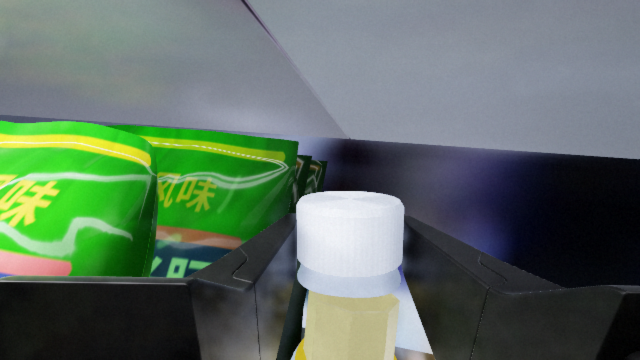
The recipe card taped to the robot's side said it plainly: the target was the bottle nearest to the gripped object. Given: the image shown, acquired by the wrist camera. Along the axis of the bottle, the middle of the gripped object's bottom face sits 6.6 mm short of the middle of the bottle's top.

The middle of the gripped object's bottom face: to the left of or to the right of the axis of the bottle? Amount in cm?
Left, 0.25 cm

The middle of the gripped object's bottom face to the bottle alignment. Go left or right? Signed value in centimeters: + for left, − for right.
-0.25

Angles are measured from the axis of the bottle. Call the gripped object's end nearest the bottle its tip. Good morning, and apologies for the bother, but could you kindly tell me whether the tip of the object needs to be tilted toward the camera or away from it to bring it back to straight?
Toward

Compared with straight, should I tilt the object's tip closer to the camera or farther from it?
Closer to the camera.

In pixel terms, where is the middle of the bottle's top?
x=353, y=293

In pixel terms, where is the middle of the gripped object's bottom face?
x=348, y=271

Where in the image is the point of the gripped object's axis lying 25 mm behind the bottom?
x=349, y=202

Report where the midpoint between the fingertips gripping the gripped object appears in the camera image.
x=342, y=228

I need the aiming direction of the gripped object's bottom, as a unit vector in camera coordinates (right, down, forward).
[0.00, 0.99, 0.12]

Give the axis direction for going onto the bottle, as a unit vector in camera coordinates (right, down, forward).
[-0.10, 1.00, 0.02]

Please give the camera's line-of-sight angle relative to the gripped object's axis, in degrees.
66 degrees

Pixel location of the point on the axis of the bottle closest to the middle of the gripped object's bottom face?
x=355, y=274

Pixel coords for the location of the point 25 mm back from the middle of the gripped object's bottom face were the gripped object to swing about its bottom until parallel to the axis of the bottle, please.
x=355, y=201

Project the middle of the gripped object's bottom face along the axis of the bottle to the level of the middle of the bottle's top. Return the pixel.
x=346, y=289
